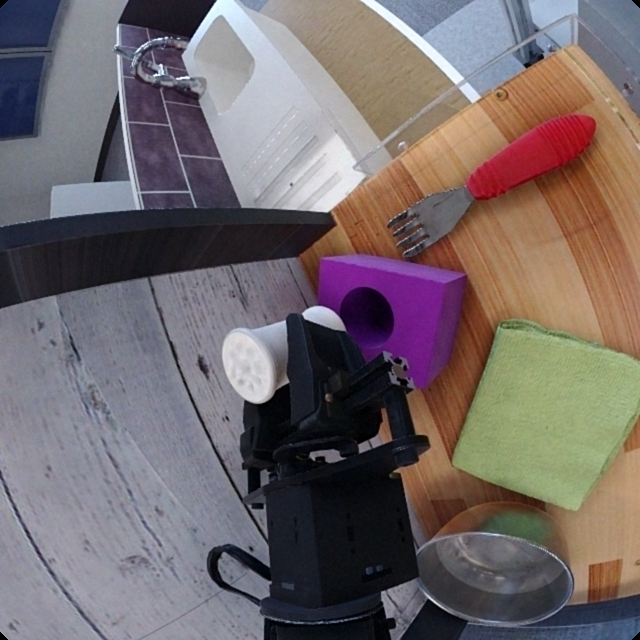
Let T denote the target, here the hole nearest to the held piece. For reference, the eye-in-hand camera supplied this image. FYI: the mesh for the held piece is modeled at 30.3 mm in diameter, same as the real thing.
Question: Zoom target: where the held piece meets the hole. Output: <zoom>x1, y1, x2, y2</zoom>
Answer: <zoom>210, 170, 500, 460</zoom>
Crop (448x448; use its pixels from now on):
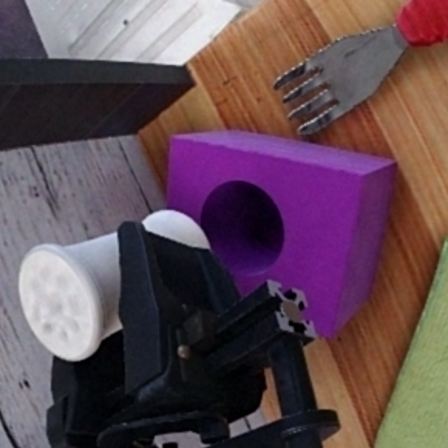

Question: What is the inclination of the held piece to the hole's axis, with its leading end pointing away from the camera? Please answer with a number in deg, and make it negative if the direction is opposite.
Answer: +3.6

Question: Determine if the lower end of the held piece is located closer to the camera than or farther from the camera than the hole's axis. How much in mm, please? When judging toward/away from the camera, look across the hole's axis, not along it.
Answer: farther, 14.1 mm

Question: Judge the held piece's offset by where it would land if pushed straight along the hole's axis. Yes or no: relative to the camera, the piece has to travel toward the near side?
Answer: Yes
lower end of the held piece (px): [174, 255]
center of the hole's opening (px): [240, 229]
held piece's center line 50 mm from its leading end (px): [55, 304]
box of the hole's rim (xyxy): [200, 180, 283, 276]
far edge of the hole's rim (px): [204, 243]
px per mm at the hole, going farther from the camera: 2.5
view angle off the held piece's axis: 39.4°
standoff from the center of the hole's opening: 19.6 mm
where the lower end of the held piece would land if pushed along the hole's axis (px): [209, 241]
